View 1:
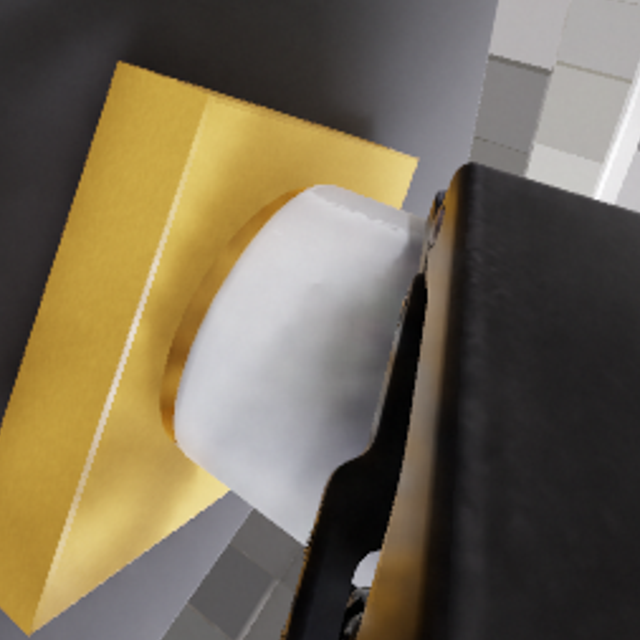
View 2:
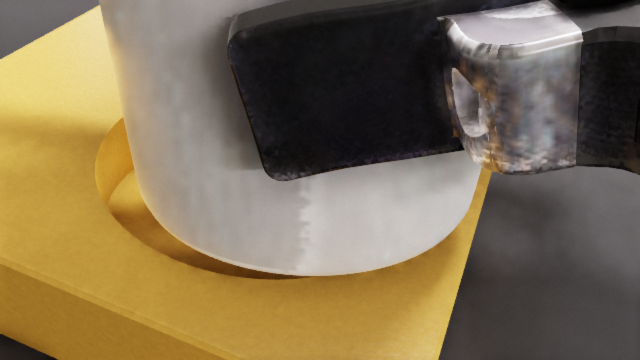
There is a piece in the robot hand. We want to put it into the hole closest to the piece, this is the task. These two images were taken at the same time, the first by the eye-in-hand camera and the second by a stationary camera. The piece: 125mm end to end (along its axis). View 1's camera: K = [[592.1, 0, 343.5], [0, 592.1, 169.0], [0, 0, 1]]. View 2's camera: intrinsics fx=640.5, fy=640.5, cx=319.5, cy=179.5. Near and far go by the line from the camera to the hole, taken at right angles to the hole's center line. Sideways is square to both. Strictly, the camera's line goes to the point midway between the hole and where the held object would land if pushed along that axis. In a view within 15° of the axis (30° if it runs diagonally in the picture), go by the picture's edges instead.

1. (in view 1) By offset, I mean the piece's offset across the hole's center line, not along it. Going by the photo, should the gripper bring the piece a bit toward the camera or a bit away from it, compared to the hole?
A bit away from the camera, 14.4 mm.
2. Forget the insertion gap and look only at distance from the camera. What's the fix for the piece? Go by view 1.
Move it away from the camera.
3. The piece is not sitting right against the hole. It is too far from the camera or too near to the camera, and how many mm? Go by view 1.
Too near to the camera, by 14.4 mm.
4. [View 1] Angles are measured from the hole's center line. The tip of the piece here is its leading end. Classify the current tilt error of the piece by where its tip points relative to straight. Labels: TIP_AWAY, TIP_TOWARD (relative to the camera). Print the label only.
TIP_TOWARD
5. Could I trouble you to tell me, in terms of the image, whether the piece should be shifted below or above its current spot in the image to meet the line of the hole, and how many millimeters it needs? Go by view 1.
Below, 0.9 mm
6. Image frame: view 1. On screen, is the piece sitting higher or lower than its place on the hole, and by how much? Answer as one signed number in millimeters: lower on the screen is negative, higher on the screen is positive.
+0.9 mm
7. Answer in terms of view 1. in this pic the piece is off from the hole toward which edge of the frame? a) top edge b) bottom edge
a
